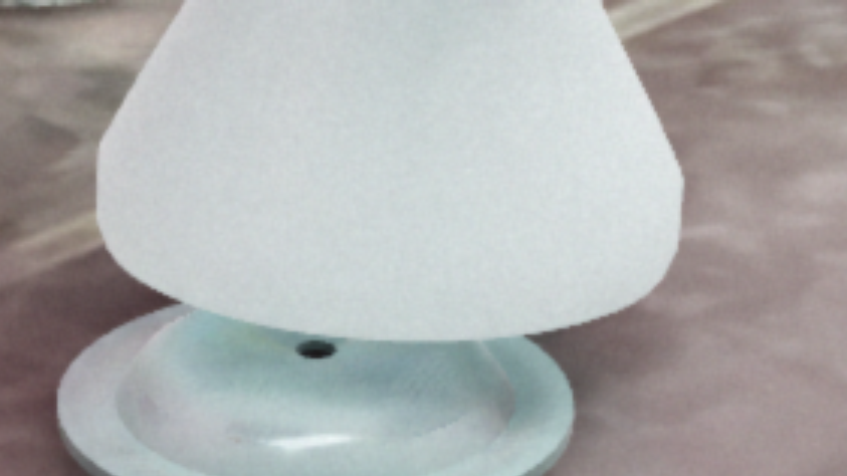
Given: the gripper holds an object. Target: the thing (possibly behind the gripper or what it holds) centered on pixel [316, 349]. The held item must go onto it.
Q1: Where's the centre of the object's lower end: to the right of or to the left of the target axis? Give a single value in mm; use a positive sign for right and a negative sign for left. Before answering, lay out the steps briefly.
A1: Lower end at (387, 240), target at (316, 349)
Gap along the axis ≈ 4.9 mm
Pushed straight on, it lands at (386, 284)
Its miss has a component of 69.8 px right
Scale that way ≈ 10.12 px/mm
Offset = 69.8 / 10.12 = 6.9 mm
Answer: 6.9
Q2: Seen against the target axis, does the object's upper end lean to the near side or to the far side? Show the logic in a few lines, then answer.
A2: Lower end at (387, 240)
20 mm back along its center line: (396, 48)
If it were straight, that would be at (389, 55)
The difference has a component of 7.4 px to the far side
At about 4.0 px/mm, that's 7.4 / 4.0 = 1.8 mm
Its upper end leans asin(1.8 / 20) = 5° that way, so its lower end points to the near side
Answer: Far side
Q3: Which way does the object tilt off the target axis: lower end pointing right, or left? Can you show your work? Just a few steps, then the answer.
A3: Lower end at (387, 240)
20 mm back along its center line: (396, 48)
If it were straight, that would be at (389, 55)
The difference has a component of 7.1 px right
At about 10.2 px/mm, that's 7.1 / 10.2 = 0.7 mm
Its upper end leans asin(0.7 / 20) = 2° that way, so its lower end points left
Answer: Left
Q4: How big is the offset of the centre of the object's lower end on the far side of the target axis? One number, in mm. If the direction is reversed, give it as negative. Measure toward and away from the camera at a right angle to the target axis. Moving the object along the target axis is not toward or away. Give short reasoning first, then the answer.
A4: Lower end at (387, 240), target at (316, 349)
Gap along the axis ≈ 4.9 mm
Pushed straight on, it lands at (386, 284)
Its miss has a component of 66.1 px to the far side
Scale that way ≈ 4.42 px/mm
Offset = 66.1 / 4.42 = 15.0 mm
Answer: 15.0
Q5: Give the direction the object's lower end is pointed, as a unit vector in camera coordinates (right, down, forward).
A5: [-0.05, 0.93, 0.37]
